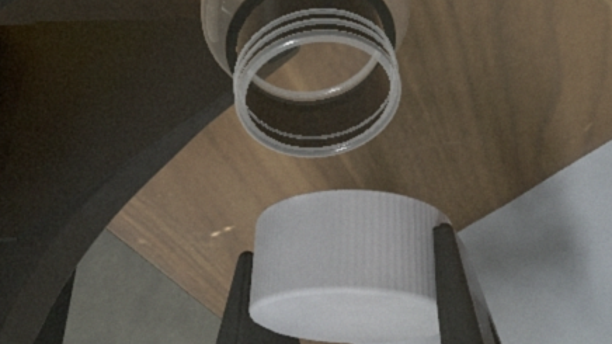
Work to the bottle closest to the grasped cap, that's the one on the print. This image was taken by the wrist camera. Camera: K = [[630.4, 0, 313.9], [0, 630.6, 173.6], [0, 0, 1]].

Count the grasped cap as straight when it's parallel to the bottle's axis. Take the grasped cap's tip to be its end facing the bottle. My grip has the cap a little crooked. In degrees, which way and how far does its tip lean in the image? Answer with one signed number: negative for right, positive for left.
-9°
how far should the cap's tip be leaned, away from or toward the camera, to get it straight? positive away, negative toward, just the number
+13°
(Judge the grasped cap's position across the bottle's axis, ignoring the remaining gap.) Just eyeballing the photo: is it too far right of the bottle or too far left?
It's too far right.
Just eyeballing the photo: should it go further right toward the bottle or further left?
It should go further left.
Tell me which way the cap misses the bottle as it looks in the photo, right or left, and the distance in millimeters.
Right, 2.1 millimeters
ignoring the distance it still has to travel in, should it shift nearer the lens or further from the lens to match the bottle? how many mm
nearer the lens, 13.8 mm
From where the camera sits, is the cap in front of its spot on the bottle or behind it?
behind
